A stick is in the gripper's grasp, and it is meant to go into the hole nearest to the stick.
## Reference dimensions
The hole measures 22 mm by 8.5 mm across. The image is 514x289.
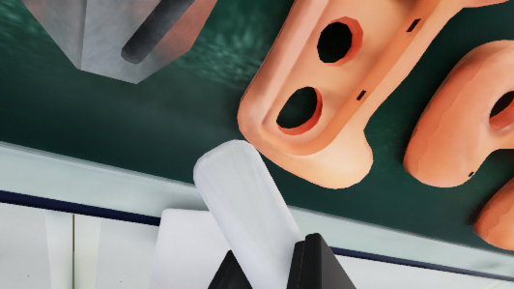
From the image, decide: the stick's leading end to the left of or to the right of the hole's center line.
Left

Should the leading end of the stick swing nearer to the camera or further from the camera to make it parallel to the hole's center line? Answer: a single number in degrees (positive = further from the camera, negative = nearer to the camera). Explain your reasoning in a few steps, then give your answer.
If it were straight, the stick would be seen about 87° from end-on
It's seen about 86° from end-on
Its tail end leans 87 - 86 = 1° nearer to the camera, so its leading end points further from the camera
=> -1

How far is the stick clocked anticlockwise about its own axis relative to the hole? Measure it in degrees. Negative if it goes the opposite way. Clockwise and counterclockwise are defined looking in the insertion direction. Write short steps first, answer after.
Across its leading end, its midline runs from (193, 160) to (236, 135)
Matched to the hole, that would run from (194, 160) to (236, 135)
So it's rolled about 2° clockwise
=> -2

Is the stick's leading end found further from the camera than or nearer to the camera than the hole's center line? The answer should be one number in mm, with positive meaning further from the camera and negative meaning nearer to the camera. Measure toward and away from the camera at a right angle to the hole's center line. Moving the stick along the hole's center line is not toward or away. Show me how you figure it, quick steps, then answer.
Leading end at (214, 148), hole at (159, 23)
Gap along the axis ≈ 27.5 mm
Pushed straight in, it lands at (152, 70)
Its miss has a component of 29.9 px further from the camera
Scale that way ≈ 2.29 px/mm
Offset = 29.9 / 2.29 = 13.1 mm
=> 13.1

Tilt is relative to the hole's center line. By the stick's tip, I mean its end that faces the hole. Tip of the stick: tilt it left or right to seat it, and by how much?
Left by 10°

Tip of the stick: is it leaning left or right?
Right.

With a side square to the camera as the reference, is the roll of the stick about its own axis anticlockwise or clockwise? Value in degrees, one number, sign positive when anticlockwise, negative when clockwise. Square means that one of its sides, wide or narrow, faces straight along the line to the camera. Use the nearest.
14
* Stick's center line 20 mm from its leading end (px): (247, 208)
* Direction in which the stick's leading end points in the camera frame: [-0.48, -0.88, -0.06]
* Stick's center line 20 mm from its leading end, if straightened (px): (257, 201)
